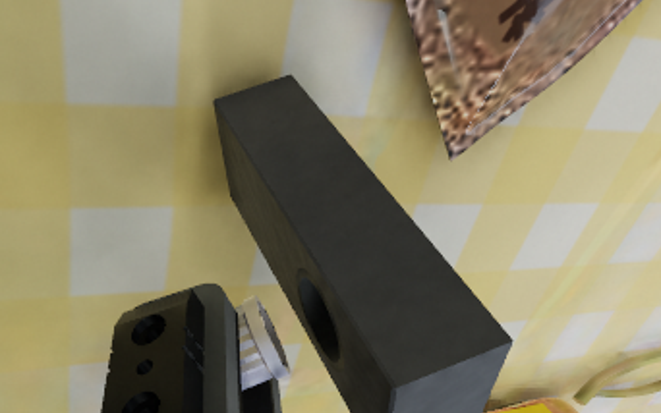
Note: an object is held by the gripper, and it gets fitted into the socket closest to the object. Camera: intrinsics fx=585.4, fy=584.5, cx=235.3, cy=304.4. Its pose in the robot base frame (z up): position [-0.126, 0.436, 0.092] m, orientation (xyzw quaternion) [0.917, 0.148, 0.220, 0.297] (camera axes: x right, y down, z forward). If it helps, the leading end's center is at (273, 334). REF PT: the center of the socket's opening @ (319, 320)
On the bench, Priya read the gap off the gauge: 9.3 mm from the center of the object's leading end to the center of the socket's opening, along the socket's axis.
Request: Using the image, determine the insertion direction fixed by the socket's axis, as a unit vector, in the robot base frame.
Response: [0.81, 0.59, 0.00]
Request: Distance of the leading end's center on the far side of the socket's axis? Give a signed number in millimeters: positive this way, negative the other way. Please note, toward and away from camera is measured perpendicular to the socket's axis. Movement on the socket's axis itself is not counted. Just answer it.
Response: 1.8
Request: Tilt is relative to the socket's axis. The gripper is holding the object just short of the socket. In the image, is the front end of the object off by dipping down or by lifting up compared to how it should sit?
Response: up
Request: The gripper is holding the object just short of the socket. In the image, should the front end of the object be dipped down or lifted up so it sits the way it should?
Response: down
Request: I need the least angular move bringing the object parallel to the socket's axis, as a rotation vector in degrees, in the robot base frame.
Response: [-5, 6, -13]
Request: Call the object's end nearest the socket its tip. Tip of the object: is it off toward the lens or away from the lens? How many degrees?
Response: Toward the lens, 15°
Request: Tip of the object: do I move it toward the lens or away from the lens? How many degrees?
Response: Away from the lens, 15°
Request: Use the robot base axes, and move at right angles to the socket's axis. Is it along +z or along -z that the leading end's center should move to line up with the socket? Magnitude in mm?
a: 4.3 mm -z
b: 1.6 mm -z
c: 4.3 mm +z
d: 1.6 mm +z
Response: d
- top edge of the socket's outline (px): (302, 277)
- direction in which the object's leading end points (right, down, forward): [0.90, -0.41, -0.14]
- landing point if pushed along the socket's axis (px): (316, 318)
